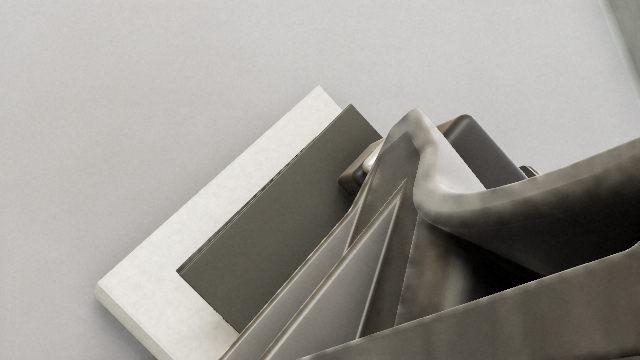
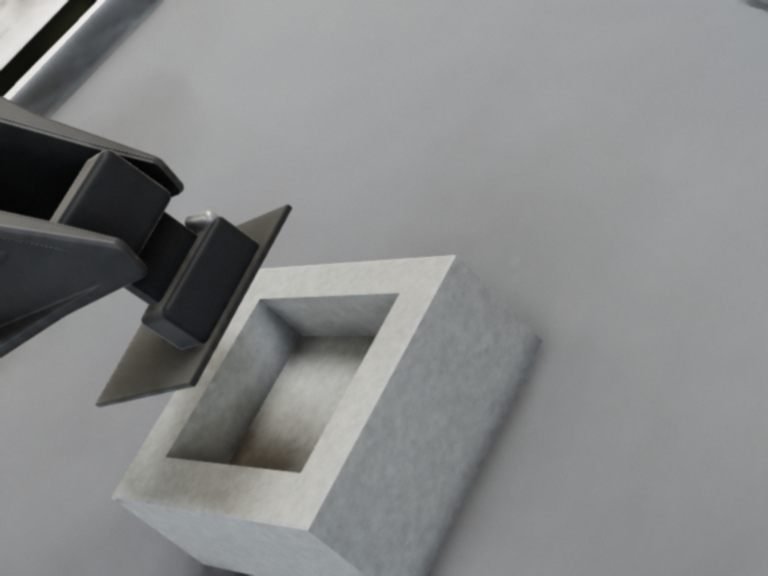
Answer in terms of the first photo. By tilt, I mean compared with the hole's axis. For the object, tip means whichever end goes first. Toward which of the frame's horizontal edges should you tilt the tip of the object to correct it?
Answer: Toward the bottom edge

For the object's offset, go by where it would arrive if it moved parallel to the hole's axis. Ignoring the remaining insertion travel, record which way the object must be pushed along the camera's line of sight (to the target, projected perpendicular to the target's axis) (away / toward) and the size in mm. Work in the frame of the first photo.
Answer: Away, 5.7 mm

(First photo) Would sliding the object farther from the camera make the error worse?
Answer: No

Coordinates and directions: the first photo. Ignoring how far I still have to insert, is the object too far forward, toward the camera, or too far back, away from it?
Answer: It's too far forward.

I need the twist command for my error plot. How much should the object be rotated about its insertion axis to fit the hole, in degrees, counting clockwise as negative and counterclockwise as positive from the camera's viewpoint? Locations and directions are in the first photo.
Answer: -2°

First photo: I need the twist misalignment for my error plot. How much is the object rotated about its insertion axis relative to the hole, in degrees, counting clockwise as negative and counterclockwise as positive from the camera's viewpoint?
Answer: 2°

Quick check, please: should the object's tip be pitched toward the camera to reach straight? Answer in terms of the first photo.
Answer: Yes

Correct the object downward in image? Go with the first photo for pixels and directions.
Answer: No

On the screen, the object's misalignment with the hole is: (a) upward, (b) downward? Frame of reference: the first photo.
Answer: (b) downward
